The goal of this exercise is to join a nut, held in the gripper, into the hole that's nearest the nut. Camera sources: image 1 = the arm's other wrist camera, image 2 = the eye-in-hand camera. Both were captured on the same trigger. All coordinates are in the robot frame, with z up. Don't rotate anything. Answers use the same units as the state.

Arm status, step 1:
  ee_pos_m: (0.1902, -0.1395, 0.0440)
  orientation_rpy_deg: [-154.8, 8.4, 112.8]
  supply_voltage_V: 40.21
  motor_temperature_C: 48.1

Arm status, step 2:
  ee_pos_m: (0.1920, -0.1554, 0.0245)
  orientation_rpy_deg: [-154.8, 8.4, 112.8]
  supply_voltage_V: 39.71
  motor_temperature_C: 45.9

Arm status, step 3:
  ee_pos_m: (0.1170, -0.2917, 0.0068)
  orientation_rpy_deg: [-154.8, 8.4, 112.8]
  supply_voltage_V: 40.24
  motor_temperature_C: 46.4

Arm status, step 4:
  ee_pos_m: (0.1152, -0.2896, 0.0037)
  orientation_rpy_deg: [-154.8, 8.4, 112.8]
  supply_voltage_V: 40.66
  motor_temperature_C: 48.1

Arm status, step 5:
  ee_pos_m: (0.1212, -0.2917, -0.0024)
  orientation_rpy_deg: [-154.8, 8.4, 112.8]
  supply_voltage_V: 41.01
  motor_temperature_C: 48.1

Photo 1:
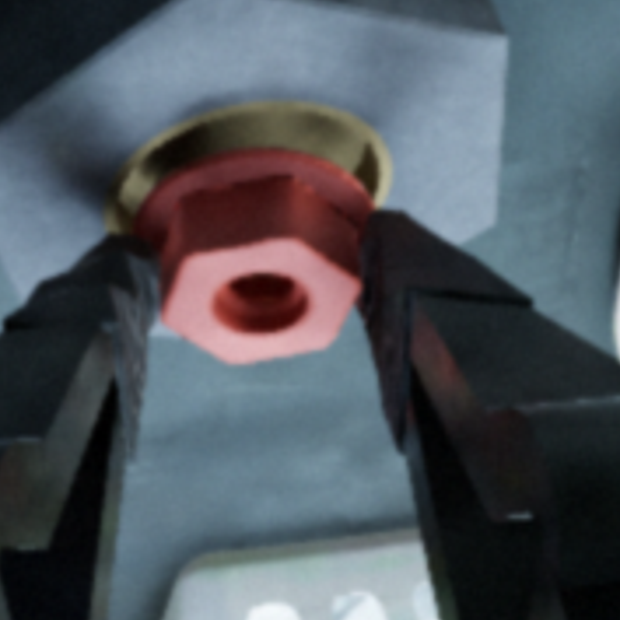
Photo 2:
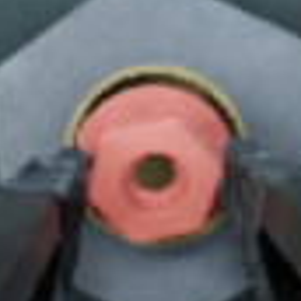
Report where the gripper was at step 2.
(0.1920, -0.1554, 0.0245)
